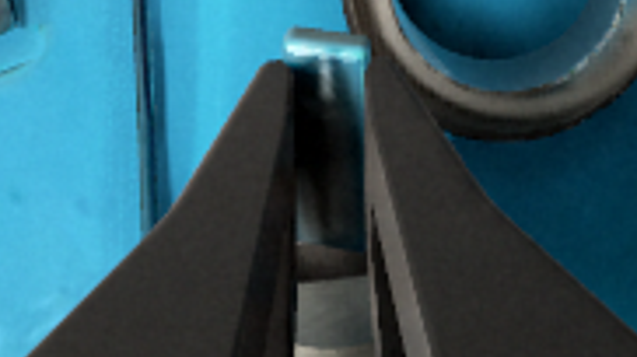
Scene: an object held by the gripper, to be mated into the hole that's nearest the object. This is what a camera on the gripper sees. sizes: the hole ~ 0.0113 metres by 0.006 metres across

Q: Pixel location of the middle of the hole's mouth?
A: (337, 258)
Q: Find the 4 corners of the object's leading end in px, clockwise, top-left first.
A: (298, 217), (374, 231), (366, 258), (289, 243)
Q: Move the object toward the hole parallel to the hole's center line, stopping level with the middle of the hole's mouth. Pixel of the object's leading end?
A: (337, 272)
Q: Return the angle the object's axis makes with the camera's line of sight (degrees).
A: 41.5
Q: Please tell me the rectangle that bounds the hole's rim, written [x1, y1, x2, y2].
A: [291, 234, 386, 283]
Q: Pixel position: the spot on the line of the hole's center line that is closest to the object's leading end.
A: (332, 224)
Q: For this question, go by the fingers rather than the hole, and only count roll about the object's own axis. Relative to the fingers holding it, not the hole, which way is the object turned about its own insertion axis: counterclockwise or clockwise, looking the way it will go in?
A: Clockwise
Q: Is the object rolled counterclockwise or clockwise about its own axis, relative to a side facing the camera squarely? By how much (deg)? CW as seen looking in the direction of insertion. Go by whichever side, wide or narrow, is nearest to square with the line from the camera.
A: 15.6° clockwise
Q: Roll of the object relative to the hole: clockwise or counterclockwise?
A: clockwise
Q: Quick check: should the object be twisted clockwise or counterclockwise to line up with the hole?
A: counterclockwise
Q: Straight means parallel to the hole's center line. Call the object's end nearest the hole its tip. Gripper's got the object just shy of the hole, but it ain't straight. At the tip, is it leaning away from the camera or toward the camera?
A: Away
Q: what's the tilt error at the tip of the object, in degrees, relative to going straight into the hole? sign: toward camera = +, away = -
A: -4.0°
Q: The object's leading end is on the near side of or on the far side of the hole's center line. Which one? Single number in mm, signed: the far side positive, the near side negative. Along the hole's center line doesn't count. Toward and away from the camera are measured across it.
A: -2.0
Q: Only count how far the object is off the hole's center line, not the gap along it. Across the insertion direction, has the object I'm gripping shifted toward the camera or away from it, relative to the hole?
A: It has shifted toward the camera.
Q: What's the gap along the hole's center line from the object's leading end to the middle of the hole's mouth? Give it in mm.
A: 5.5 mm
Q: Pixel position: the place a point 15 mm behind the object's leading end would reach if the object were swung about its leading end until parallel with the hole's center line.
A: (316, 135)
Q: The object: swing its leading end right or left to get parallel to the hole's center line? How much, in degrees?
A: 5.1° right
